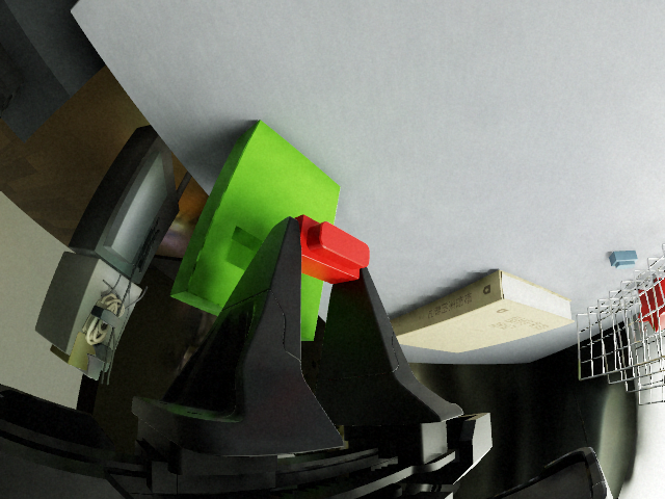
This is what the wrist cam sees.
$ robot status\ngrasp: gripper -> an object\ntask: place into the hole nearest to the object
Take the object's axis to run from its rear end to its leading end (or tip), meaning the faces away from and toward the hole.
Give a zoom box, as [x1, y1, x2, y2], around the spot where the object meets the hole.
[150, 130, 360, 340]
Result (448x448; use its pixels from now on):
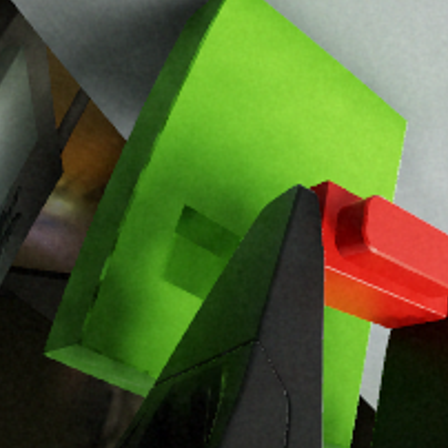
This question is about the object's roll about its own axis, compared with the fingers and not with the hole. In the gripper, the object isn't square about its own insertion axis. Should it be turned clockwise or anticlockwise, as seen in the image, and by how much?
clockwise, 3°
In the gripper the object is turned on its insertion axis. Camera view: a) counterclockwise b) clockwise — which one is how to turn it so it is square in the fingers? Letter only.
b
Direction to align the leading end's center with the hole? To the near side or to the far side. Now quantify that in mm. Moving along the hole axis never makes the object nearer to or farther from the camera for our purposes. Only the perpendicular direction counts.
7 mm to the near side
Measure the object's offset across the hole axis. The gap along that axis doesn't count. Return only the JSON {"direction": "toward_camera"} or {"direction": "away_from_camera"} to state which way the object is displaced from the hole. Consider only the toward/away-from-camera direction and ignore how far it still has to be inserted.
{"direction": "away_from_camera"}
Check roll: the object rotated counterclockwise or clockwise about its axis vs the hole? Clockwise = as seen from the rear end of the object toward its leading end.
Counterclockwise
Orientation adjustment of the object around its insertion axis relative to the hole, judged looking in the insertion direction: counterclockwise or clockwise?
clockwise
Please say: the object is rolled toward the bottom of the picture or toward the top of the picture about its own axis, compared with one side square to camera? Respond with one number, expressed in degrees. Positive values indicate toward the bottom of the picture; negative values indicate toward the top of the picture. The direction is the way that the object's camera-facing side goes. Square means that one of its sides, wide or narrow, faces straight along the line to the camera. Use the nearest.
-30
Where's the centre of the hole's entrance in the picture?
(241, 277)
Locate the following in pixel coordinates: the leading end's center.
(333, 270)
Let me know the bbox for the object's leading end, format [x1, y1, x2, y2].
[257, 203, 395, 329]
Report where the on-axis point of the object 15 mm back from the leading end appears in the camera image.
(391, 254)
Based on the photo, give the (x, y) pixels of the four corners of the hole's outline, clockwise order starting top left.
(184, 203), (310, 277), (295, 345), (158, 277)
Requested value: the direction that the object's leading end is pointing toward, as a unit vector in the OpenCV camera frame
[-0.73, 0.20, 0.65]
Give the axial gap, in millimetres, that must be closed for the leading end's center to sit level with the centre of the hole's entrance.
19 mm
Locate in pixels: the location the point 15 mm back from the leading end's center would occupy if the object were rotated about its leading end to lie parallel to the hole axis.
(392, 253)
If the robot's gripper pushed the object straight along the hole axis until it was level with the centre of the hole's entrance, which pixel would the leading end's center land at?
(272, 288)
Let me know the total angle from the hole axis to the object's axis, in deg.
1
